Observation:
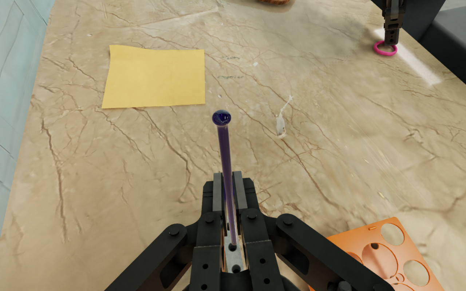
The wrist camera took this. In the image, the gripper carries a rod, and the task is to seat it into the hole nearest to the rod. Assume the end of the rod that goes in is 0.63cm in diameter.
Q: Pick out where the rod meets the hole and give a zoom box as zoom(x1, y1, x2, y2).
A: zoom(190, 180, 290, 280)
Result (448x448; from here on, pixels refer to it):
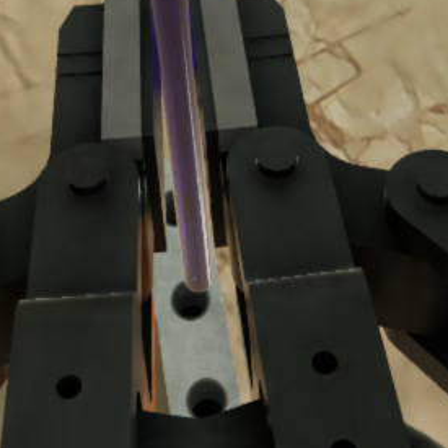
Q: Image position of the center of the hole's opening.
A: (190, 299)
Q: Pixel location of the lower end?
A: (199, 281)
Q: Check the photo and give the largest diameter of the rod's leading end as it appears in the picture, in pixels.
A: 26 px
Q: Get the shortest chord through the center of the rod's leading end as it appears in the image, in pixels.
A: 25 px
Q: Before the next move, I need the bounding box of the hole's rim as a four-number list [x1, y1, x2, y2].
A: [173, 282, 207, 317]
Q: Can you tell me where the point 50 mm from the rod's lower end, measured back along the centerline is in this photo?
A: (187, 169)
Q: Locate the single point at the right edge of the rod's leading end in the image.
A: (212, 281)
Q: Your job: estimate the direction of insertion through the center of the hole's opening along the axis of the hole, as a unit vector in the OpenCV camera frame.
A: [0.02, 0.57, 0.82]
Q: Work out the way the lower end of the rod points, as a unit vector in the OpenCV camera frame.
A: [0.05, 0.68, 0.73]
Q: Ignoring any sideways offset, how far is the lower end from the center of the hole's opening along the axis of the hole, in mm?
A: Can't tell exactly from nearly end-on: probably 0 to 16 mm. A side view would settle it.
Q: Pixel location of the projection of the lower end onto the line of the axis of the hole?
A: (188, 284)
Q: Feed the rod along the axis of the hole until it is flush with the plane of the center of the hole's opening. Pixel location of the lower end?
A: (200, 298)
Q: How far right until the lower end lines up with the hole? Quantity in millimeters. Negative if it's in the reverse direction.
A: -2.2
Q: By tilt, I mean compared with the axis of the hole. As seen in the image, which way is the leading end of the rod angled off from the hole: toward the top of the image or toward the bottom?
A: bottom
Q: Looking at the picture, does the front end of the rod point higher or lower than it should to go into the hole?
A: lower
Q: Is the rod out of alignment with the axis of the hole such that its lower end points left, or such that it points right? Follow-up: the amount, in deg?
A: Right, 1 degree
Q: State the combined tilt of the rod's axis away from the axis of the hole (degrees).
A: 8 degrees
